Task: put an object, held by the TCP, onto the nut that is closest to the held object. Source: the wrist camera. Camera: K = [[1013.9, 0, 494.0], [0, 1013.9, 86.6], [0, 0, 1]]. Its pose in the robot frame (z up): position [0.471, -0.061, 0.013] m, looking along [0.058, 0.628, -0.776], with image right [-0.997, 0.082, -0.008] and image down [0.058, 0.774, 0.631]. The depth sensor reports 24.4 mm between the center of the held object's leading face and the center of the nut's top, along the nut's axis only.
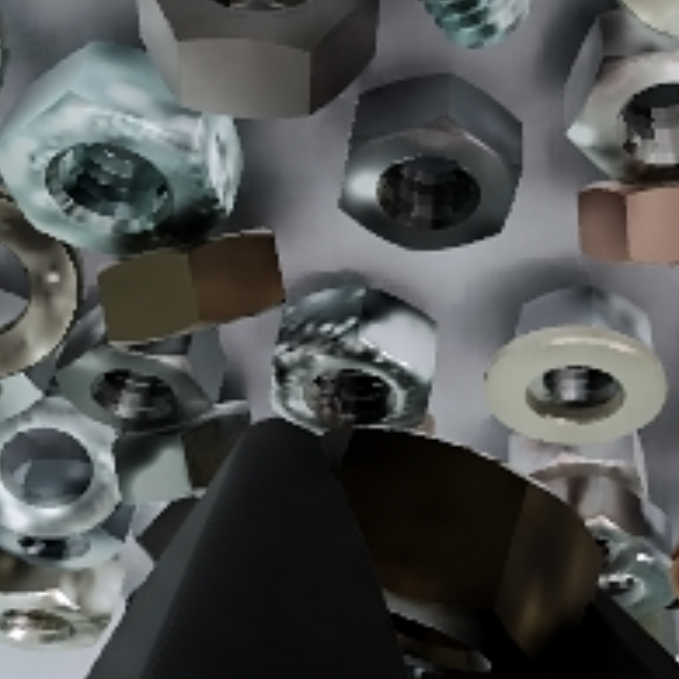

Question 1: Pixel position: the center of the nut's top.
(428, 193)
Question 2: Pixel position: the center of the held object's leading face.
(449, 489)
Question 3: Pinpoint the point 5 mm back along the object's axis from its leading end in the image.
(417, 588)
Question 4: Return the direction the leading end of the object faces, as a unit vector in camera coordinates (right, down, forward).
[0.29, -0.73, 0.62]
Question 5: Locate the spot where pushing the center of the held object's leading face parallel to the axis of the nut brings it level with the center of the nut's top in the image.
(463, 168)
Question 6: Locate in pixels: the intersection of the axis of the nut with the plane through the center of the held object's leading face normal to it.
(401, 514)
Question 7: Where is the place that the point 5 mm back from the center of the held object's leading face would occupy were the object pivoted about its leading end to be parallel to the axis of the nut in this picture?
(445, 585)
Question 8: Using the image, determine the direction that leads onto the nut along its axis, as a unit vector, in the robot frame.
[0.00, 0.00, -1.00]
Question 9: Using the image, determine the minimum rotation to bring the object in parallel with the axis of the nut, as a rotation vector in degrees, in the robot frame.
[9, -17, 0]
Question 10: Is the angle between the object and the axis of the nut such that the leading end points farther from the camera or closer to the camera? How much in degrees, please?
12.0 degrees closer
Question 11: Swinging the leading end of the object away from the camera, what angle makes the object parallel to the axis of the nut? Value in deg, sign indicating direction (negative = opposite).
+12.0
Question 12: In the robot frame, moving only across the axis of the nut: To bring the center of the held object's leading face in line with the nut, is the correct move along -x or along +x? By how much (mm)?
2.9 mm +x
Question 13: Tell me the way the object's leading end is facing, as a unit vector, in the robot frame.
[-0.30, -0.16, -0.94]
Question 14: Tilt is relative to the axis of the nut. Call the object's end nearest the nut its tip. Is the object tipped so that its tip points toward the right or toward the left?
Its tip points toward the right.
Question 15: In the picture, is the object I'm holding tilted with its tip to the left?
No
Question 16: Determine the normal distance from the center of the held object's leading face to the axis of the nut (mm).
3.7
